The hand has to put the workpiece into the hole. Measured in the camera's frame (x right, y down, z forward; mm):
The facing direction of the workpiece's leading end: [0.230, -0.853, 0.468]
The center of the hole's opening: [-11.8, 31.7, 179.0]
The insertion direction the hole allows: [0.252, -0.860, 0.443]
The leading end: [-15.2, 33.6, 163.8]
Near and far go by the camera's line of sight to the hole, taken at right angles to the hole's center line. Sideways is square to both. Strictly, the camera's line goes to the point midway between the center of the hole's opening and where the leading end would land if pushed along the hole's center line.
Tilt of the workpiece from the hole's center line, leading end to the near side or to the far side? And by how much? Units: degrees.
2 degrees to the far side

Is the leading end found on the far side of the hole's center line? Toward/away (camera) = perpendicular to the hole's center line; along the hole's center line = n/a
no

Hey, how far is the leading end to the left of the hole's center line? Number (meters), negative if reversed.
0.003

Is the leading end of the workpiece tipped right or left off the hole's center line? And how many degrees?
1 degree left
